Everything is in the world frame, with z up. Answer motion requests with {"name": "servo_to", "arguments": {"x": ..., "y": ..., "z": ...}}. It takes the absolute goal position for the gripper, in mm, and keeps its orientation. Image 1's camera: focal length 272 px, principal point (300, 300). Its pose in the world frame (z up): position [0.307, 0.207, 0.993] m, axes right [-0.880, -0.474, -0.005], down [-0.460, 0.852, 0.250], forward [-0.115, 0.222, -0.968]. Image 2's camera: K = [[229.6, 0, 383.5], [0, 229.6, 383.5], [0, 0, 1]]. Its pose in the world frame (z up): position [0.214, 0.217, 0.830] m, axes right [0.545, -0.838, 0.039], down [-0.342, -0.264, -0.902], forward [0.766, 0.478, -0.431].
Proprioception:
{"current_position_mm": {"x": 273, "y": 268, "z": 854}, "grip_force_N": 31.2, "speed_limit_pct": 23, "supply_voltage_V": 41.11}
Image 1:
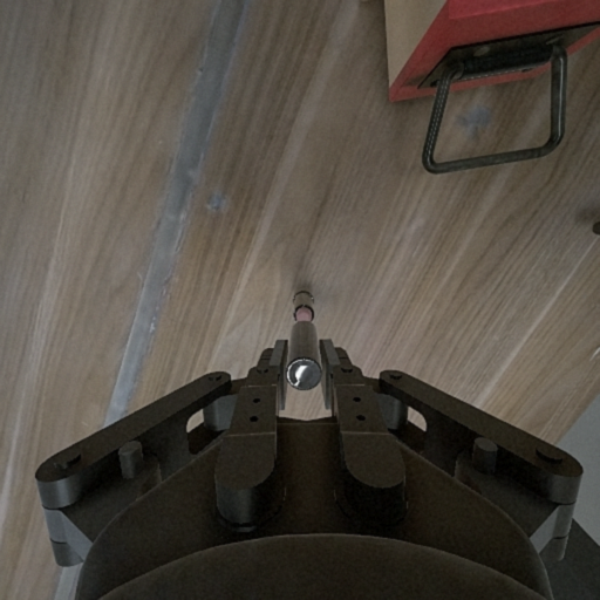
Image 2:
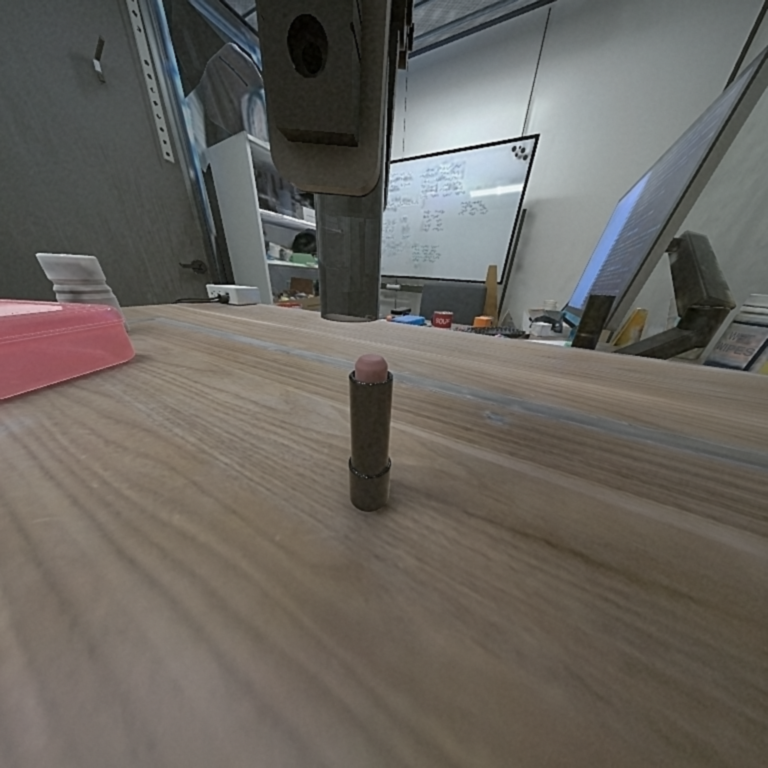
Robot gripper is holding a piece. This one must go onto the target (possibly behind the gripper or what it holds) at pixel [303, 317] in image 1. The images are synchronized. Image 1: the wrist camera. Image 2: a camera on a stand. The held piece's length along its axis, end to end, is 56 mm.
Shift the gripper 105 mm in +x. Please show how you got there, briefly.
Now at {"x": 273, "y": 268, "z": 854}
Move by {"x": 105, "y": 0, "z": 0}
x: 273 + 105 = 378
y: 268 + 0 = 268
z: 854 + 0 = 854
Answer: {"name": "servo_to", "arguments": {"x": 378, "y": 268, "z": 854}}

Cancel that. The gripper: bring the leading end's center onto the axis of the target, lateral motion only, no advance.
{"name": "servo_to", "arguments": {"x": 276, "y": 262, "z": 854}}

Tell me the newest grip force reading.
31.2 N
